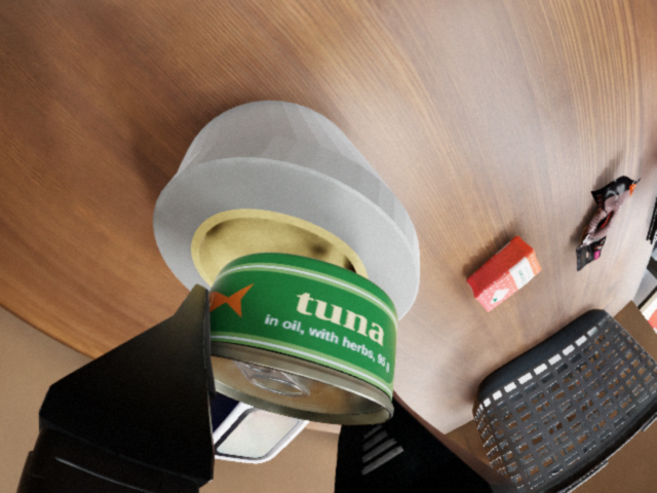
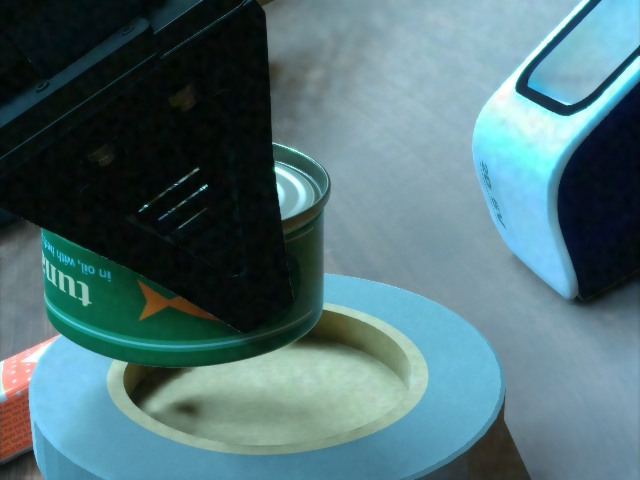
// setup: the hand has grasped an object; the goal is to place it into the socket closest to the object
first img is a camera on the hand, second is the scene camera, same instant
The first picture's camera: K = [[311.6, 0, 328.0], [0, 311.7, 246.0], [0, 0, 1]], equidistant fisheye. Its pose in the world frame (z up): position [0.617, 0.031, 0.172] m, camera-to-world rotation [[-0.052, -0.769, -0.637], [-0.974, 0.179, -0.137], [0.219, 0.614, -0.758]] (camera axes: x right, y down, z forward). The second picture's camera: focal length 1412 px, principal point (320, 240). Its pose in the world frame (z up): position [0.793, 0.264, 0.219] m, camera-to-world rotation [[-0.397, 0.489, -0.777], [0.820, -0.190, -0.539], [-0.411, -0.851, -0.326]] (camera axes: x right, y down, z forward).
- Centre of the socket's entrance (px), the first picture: (275, 279)
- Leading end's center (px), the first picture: (304, 310)
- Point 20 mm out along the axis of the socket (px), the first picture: (263, 316)
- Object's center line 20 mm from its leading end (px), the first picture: (291, 357)
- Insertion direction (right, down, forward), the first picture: [0.17, -0.73, 0.66]
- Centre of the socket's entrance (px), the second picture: (268, 369)
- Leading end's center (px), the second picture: (186, 307)
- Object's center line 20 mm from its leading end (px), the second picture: (184, 238)
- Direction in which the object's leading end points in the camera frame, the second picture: [-0.02, 0.92, 0.39]
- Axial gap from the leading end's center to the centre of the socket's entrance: 19.5 mm
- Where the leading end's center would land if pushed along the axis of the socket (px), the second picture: (189, 370)
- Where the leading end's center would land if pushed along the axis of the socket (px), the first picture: (314, 271)
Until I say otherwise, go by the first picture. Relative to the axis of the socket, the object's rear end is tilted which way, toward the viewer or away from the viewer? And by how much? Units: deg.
1.6° away
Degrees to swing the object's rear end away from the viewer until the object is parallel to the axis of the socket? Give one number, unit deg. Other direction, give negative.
-1.6
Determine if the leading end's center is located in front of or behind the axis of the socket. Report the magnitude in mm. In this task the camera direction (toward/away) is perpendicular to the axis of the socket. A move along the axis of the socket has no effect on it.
15.3 mm in front
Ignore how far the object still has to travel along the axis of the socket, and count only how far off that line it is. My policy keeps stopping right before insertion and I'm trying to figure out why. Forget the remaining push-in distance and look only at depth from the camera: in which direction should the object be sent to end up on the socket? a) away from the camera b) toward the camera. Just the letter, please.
a
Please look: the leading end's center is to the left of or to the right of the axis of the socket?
Right
